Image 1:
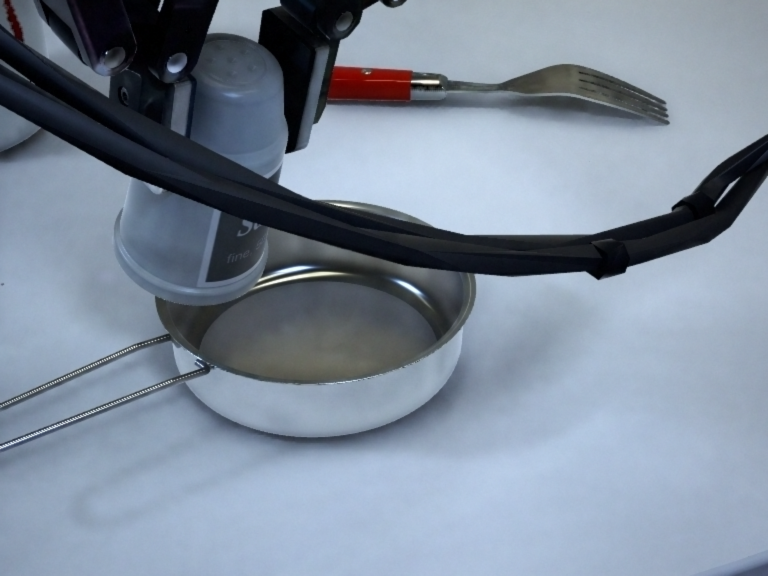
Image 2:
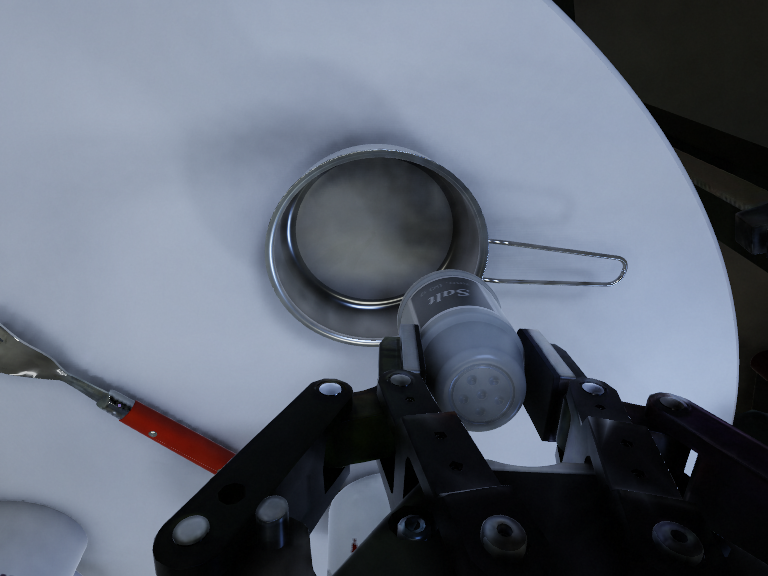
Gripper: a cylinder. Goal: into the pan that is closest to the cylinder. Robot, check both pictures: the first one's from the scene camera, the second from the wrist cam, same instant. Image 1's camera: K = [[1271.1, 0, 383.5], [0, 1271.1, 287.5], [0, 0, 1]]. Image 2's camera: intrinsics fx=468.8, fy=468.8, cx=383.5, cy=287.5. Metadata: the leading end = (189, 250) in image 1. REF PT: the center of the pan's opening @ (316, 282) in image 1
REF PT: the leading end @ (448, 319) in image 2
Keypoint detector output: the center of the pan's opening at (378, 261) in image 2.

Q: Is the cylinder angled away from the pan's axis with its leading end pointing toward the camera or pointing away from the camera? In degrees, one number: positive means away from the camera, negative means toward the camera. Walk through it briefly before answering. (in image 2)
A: If it were straight, the cylinder would be seen about 38° from end-on
It's seen about 20° from end-on
Its tail end leans 38 - 20 = 18° toward the camera, so its leading end points away from the camera
=> 18

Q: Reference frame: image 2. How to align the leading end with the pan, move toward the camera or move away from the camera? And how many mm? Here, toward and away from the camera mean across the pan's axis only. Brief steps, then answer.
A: Image 2: leading end at (448, 319), pan at (378, 261)
Image 1: leading end at (189, 250), pan at (316, 282)
Let g be the gap along the axis, d the offset away from image 2's camera, and s the offset to the right in image 2
s ≈ 24.5 mm
In image 2 it looks 29.4 mm out along the axis: 0.5 g + 0.86 d - 0.1 s = 29.4
In image 1 it looks 11.0 mm out along the axis: 0.82 g + 0.35 d - 0.46 s = 11.0
Solving: g = 15.1 mm, d = 28.3 mm
=> toward, 28.3 mm

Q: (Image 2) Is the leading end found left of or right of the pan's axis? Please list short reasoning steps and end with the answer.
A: Leading end at (448, 319), pan at (378, 261)
Gap along the axis ≈ 15.1 mm
Pushed straight in, it lands at (442, 299)
Its miss has a component of 53.8 px right
Scale that way ≈ 2.19 px/mm
Offset = 53.8 / 2.19 = 24.6 mm
=> right
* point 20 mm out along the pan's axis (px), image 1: (314, 227)
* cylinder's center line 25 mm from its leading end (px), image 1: (203, 189)
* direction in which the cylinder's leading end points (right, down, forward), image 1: [-0.26, 0.67, 0.70]
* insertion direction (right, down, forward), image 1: [0.00, 0.82, 0.58]
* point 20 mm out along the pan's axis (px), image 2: (381, 285)
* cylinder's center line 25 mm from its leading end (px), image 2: (457, 339)
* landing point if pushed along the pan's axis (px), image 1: (194, 291)

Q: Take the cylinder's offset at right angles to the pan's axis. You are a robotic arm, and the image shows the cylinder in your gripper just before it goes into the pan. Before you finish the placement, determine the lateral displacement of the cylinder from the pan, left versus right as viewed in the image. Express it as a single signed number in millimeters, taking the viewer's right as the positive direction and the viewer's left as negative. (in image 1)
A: -37.5 mm

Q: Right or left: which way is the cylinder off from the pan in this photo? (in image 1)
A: It's off to the left.
